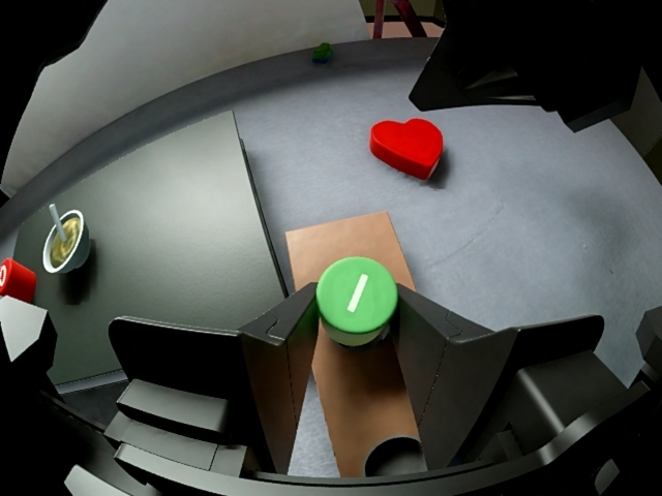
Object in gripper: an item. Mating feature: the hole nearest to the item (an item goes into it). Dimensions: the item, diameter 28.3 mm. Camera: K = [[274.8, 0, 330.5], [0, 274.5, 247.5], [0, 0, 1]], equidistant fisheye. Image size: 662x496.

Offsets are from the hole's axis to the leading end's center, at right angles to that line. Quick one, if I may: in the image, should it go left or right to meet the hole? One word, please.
right
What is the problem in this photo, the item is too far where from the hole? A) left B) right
A
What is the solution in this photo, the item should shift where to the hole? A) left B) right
B
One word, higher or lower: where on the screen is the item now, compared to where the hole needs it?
higher
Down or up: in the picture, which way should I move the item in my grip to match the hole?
down
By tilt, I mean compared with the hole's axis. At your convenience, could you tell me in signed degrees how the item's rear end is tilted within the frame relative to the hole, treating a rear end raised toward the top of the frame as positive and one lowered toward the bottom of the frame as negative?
+3°
